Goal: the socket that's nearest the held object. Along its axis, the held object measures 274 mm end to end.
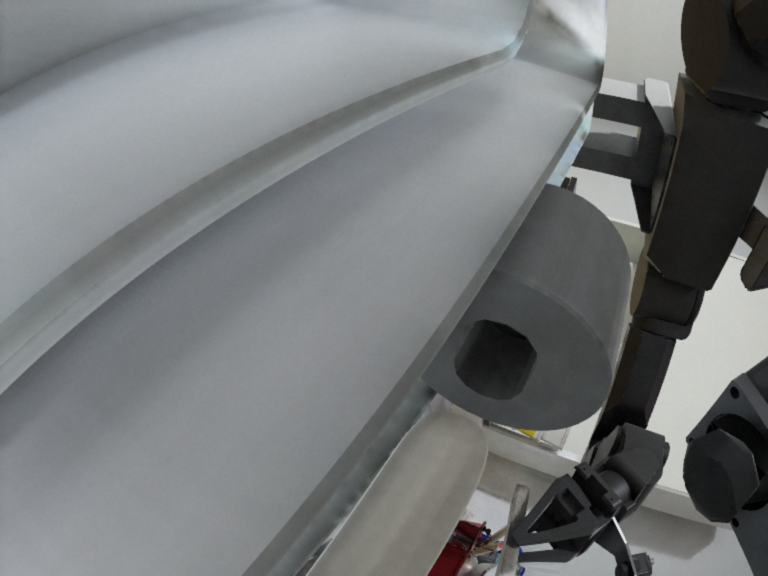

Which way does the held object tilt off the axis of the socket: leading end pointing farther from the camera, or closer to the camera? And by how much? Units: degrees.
closer, 2.6°
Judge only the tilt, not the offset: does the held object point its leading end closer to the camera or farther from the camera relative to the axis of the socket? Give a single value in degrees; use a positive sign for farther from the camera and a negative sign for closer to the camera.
-2.6
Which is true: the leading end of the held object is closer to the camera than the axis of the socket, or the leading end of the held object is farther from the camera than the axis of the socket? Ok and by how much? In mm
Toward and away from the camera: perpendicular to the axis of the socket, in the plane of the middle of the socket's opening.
farther, 2.8 mm
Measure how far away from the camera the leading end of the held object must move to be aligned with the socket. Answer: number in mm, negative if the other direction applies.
-2.8
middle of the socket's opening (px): [492, 364]
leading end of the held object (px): [460, 427]
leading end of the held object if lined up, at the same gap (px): [462, 422]
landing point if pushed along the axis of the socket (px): [489, 371]
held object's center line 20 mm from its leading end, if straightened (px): [409, 516]
